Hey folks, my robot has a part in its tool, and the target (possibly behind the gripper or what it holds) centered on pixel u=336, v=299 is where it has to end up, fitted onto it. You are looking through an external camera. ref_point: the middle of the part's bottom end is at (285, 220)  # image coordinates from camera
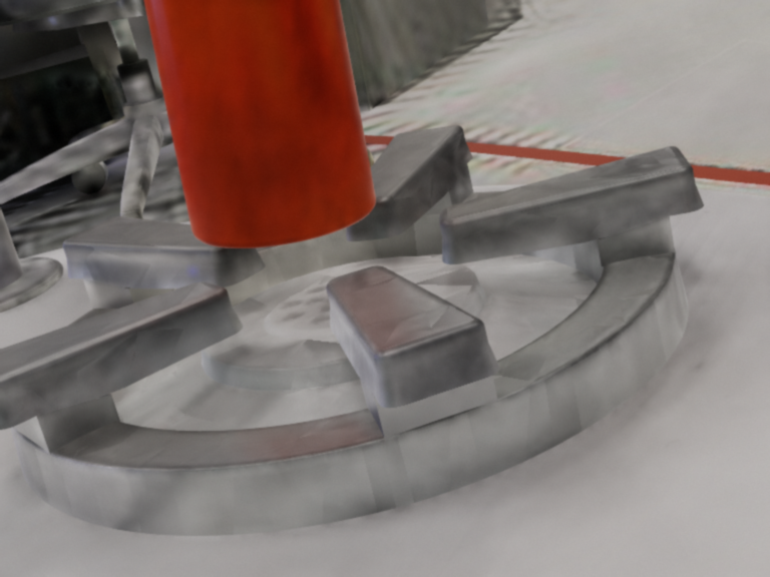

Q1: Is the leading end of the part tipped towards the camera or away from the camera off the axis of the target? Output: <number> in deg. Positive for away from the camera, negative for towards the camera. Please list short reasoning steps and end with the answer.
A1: If it were straight, the part would be seen about 75° from end-on
It's seen about 75° from end-on
Its rear end leans 75 - 75 = 0°
Final answer: 0
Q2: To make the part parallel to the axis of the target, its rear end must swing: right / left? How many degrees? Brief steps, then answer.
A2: Leading end at (285, 220)
30 mm back along its center line: (257, 66)
If it were straight, that would be at (245, 69)
The difference has a component of 12.5 px right
At about 5.41 px/mm, that's 12.5 / 5.41 = 2.3 mm
Its rear end leans asin(2.3 / 30) = 4° that way, so its leading end points left
Final answer: Left, 4°
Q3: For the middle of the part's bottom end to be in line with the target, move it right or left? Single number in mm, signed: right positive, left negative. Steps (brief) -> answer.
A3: Leading end at (285, 220), target at (336, 299)
Gap along the axis ≈ 17.7 mm
Pushed straight on, it lands at (307, 304)
Its miss has a component of 28.9 px left
Scale that way ≈ 5.1 px/mm
Offset = 28.9 / 5.1 = 5.7 mm
Final answer: 5.7
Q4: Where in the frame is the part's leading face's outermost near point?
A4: (291, 245)
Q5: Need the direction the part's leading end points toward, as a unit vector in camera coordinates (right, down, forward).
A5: [0.15, 0.94, 0.32]
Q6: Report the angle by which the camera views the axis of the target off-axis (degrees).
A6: 71°
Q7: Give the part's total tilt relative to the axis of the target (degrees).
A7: 4°
